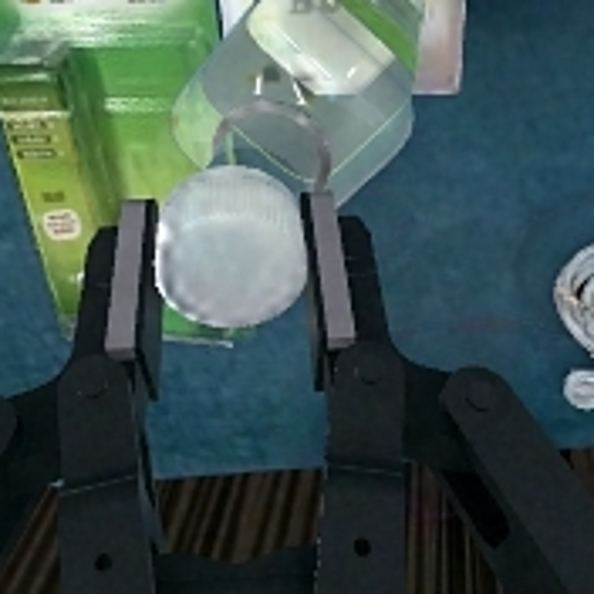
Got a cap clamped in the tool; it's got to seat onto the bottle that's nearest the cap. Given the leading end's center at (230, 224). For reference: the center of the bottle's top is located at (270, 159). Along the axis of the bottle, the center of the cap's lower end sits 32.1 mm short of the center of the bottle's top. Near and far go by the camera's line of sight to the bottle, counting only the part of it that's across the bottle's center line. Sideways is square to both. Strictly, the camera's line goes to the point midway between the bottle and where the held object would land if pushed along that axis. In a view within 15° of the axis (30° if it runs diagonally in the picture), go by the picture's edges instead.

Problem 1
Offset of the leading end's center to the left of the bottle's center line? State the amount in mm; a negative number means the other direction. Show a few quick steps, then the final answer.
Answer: Leading end at (230, 224), bottle at (270, 159)
Gap along the axis ≈ 32.1 mm
Pushed straight on, it lands at (261, 159)
Its miss has a component of 7.6 px to the left
Scale that way ≈ 3.84 px/mm
Offset = 7.6 / 3.84 = 2.0 mm
So: 2.0
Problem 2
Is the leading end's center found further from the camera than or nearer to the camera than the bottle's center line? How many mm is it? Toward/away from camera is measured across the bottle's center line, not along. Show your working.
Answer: Leading end at (230, 224), bottle at (270, 159)
Gap along the axis ≈ 32.1 mm
Pushed straight on, it lands at (261, 159)
Its miss has a component of 4.0 px further from the camera
Scale that way ≈ 3.32 px/mm
Offset = 4.0 / 3.32 = 1.2 mm
So: further, 1.2 mm
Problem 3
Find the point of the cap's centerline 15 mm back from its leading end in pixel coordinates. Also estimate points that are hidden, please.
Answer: (231, 268)
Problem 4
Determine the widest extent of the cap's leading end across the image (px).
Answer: 142 px
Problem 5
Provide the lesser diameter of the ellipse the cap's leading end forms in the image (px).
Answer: 112 px
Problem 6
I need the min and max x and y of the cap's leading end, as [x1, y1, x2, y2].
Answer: [159, 165, 301, 277]
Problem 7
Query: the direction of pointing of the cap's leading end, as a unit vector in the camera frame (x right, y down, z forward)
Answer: [-0.06, -0.60, 0.80]
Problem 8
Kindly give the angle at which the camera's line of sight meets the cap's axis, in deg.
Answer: 38 degrees
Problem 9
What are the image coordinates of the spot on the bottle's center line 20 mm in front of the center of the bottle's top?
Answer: (252, 197)
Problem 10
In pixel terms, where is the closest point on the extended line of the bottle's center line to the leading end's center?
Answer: (240, 224)
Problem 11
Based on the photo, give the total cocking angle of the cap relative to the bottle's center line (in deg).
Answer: 16 degrees
